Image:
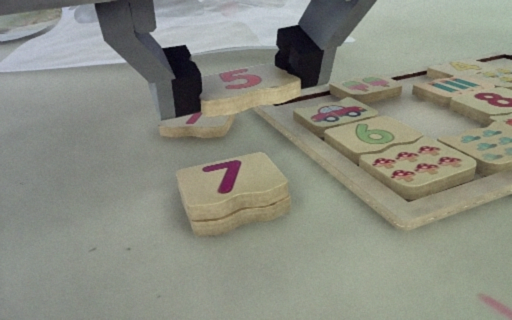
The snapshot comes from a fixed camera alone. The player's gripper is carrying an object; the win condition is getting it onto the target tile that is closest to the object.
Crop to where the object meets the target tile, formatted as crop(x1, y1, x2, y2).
crop(110, 10, 340, 240)
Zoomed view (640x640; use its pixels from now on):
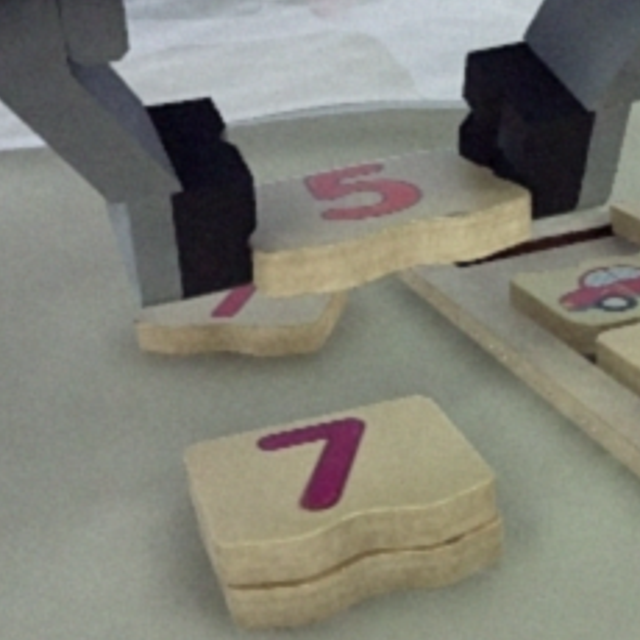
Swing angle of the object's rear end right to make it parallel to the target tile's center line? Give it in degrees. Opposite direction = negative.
+1
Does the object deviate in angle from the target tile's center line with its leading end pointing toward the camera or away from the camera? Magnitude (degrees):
1° away
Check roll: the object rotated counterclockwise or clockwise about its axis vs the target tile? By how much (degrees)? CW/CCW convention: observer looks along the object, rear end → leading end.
3° counterclockwise
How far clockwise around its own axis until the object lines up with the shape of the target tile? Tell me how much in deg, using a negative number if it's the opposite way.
+3
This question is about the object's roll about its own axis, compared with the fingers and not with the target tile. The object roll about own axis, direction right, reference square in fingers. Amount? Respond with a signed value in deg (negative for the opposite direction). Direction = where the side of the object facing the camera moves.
0
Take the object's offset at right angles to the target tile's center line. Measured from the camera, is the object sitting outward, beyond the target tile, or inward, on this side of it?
Outward
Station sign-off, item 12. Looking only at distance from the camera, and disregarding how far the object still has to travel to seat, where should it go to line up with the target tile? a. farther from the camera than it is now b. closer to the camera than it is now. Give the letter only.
b
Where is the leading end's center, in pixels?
(372, 239)
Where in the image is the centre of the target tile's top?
(334, 464)
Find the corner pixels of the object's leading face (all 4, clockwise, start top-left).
(213, 236), (451, 185), (545, 243), (272, 308)
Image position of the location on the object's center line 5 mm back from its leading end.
(368, 202)
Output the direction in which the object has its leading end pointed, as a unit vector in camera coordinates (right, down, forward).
[0.08, 0.87, 0.49]
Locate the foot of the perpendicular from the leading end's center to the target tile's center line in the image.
(315, 286)
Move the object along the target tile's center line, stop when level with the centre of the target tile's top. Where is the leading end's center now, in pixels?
(386, 406)
